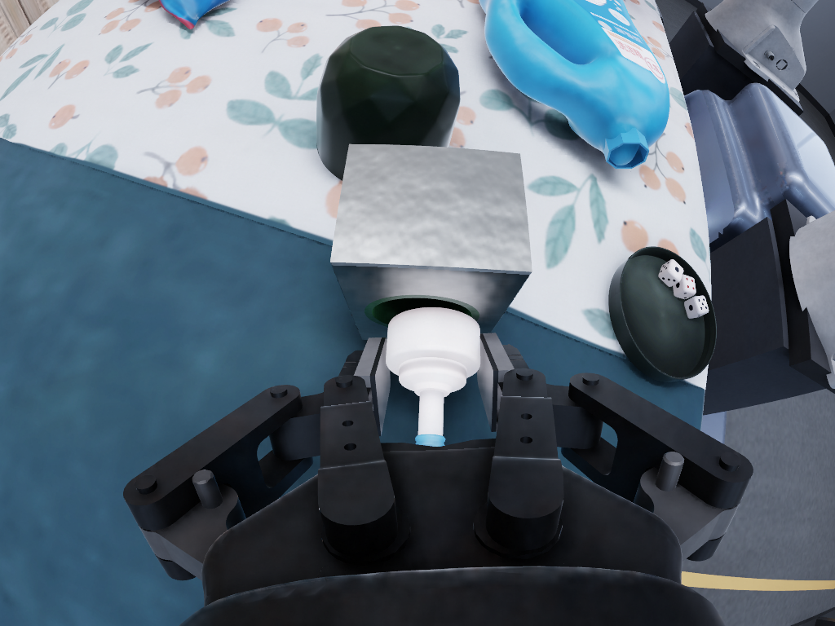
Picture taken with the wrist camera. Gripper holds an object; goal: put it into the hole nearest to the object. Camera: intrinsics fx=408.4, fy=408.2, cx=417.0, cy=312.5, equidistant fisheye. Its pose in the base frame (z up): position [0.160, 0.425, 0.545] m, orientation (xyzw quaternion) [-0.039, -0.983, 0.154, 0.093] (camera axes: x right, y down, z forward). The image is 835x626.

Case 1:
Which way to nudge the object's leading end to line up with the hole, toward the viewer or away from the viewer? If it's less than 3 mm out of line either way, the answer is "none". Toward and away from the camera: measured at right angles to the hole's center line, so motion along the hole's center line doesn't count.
Toward
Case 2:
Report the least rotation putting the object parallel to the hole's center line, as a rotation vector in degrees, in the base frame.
[-11, 2, 2]
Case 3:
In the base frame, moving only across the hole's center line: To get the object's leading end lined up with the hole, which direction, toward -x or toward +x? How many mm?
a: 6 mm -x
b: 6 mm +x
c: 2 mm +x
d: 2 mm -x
b
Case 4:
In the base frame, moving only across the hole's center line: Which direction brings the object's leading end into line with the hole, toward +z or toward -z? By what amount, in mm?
+z, 5 mm
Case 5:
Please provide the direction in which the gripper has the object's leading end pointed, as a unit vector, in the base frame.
[-0.18, -0.97, -0.19]
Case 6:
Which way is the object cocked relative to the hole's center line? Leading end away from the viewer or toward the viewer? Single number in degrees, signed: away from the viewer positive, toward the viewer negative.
+11
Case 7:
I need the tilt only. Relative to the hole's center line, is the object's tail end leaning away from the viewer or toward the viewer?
Toward
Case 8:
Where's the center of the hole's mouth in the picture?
(421, 315)
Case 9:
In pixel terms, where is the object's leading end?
(433, 329)
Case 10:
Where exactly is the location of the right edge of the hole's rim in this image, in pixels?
(471, 317)
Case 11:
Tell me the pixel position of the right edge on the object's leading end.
(479, 331)
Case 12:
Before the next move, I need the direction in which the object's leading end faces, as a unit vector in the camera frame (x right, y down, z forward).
[0.04, -0.87, 0.50]
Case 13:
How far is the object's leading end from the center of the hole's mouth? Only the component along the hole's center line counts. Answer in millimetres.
4 mm
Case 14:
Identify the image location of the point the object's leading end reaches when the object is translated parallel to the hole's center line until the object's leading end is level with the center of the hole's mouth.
(434, 320)
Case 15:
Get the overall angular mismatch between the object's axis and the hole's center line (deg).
11°
